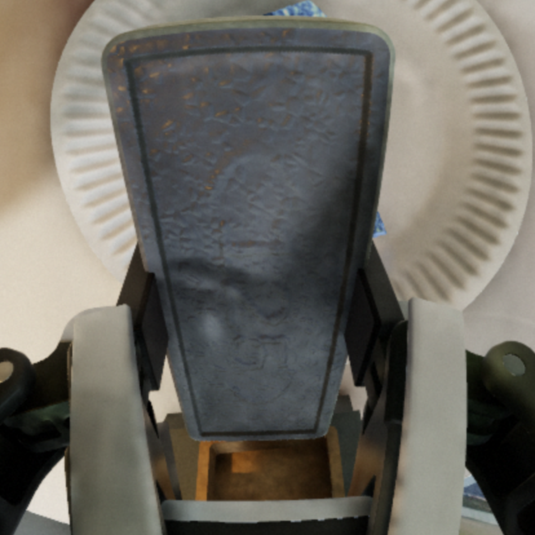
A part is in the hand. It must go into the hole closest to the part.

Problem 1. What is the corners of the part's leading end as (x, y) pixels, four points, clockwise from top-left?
(198, 376), (313, 373), (322, 439), (193, 442)
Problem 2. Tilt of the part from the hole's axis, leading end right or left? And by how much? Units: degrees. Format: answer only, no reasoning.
left, 10 degrees
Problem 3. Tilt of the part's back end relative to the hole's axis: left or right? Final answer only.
right
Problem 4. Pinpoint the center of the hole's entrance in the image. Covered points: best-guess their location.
(267, 473)
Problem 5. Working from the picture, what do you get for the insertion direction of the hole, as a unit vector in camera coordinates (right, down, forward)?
[0.24, 0.64, 0.73]
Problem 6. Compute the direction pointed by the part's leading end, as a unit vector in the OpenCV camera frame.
[0.07, 0.67, 0.74]
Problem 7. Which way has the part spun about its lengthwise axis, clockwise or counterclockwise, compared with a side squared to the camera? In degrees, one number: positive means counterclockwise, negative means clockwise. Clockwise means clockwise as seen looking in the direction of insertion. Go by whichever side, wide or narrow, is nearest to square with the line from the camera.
1
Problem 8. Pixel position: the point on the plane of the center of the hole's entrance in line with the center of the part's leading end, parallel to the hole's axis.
(266, 435)
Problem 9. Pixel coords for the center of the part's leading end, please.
(257, 406)
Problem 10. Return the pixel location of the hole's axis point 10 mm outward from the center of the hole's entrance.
(264, 463)
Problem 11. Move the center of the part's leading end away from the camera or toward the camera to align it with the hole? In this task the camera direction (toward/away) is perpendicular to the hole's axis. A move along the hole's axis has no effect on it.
toward
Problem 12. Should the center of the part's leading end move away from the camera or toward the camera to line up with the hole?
toward
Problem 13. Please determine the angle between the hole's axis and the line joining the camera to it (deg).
24 degrees
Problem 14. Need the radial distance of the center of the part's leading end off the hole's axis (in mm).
18 mm
